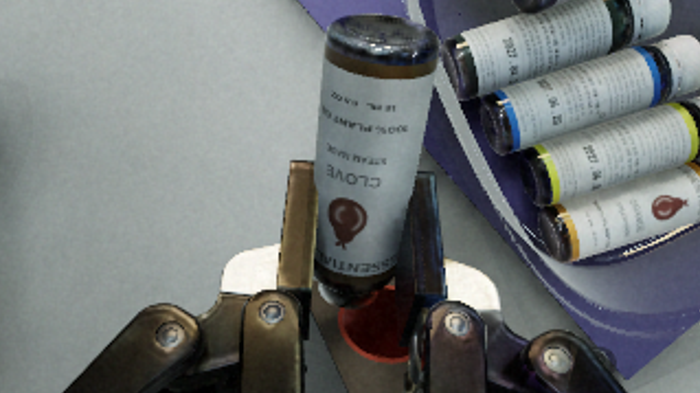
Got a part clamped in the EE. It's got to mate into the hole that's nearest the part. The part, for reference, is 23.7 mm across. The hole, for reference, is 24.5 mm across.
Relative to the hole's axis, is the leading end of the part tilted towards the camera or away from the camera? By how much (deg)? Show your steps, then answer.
If it were straight, the part would be seen about 40° from end-on
It's seen about 49° from end-on
Its tail end leans 49 - 40 = 9° away from the camera, so its leading end points towards the camera
=> 9° towards

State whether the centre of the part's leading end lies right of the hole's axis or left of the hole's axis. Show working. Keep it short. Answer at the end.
Leading end at (348, 288), hole at (385, 321)
Gap along the axis ≈ 13.8 mm
Pushed straight in, it lands at (343, 319)
Its miss has a component of 42.0 px left
Scale that way ≈ 3.52 px/mm
Offset = 42.0 / 3.52 = 11.9 mm
=> Left

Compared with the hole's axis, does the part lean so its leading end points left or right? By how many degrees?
1° right
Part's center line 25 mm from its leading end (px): (359, 211)
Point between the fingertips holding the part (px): (358, 192)
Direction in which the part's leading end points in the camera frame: [-0.09, 0.82, 0.57]
